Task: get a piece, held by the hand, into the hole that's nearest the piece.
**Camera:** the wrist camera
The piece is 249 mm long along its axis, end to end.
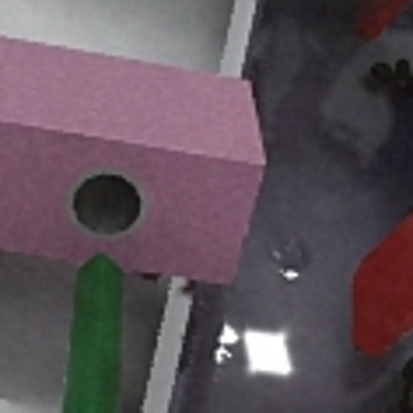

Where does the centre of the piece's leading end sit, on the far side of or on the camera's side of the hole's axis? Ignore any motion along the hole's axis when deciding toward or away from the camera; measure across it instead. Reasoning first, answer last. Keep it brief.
Leading end at (101, 259), hole at (107, 204)
Gap along the axis ≈ 16.0 mm
Pushed straight in, it lands at (103, 217)
Its miss has a component of 13.4 px away from the camera
Scale that way ≈ 4.41 px/mm
Offset = 13.4 / 4.41 = 3.0 mm
Answer: far side
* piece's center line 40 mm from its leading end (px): (92, 384)
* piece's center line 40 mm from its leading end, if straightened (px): (95, 388)
